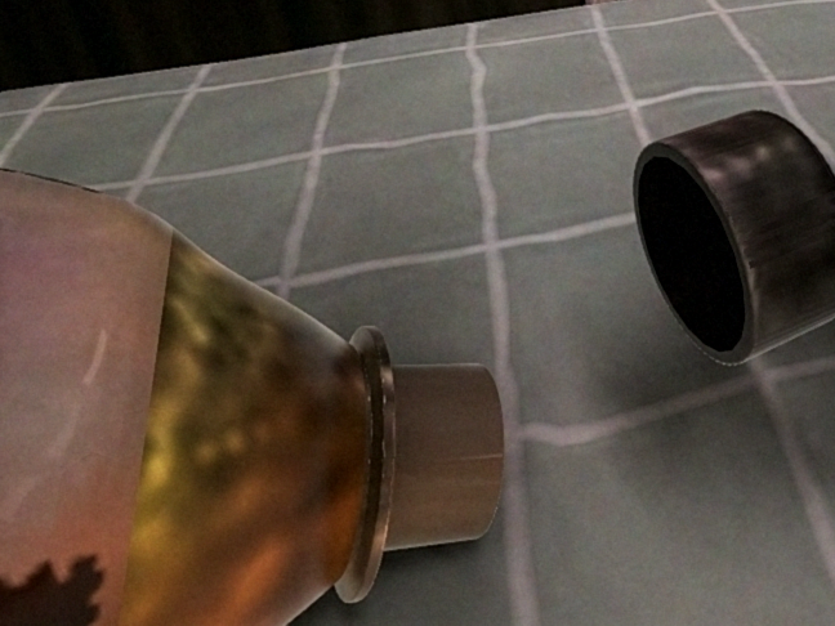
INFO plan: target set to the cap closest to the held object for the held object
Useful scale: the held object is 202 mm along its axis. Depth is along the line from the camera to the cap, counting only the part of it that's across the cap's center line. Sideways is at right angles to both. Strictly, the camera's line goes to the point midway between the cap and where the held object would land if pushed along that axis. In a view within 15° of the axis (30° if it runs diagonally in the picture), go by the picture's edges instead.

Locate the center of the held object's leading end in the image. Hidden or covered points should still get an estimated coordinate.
[476, 448]
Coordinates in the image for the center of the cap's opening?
[686, 253]
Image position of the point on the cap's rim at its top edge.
[646, 160]
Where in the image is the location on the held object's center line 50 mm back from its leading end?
[11, 484]
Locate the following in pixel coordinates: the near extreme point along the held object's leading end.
[505, 447]
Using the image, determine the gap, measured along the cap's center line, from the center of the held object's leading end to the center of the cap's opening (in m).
0.032 m
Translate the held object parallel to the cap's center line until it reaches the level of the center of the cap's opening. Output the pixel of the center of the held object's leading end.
[680, 353]
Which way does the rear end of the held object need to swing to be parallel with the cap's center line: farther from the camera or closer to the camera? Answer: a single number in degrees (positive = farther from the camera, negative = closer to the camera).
14
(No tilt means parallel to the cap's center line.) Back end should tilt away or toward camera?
away
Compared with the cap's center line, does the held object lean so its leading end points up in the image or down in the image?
Down
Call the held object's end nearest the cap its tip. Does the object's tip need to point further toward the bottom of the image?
No
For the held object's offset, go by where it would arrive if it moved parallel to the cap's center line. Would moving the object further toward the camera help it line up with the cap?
Yes
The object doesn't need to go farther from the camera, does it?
No, it doesn't.
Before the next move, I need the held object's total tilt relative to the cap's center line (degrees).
24°
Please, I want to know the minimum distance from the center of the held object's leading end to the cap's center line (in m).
0.021 m
